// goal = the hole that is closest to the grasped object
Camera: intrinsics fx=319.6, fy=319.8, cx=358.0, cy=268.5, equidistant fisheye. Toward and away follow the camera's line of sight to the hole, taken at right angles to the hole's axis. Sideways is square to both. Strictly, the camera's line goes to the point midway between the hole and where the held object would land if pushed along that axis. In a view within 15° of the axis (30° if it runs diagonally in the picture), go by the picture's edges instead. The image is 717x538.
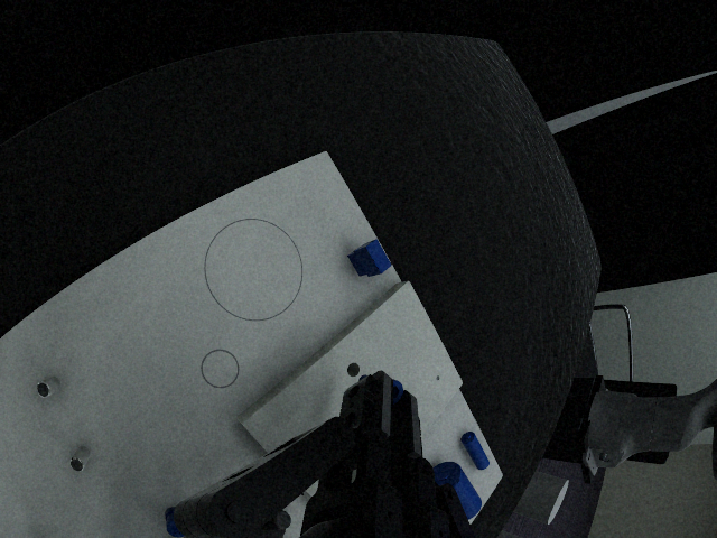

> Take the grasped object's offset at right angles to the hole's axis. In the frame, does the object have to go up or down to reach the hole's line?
It has to go up in the frame.
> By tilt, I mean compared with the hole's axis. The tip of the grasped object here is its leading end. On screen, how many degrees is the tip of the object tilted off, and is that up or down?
5°, up
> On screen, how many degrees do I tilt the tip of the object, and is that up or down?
5°, down
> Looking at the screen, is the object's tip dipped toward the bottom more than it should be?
No
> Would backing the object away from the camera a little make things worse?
No
